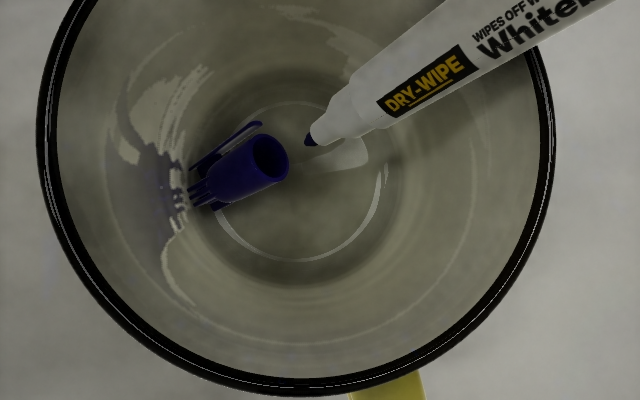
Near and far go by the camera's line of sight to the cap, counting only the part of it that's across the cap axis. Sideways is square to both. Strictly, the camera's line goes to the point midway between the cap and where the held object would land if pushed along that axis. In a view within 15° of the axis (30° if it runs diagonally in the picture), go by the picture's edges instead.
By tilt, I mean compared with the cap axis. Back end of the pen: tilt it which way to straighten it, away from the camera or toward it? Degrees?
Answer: Away from the camera, 10°

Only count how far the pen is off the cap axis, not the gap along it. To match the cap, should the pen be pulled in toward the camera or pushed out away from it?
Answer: Pulled in

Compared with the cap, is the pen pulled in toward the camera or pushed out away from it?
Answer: Pushed out
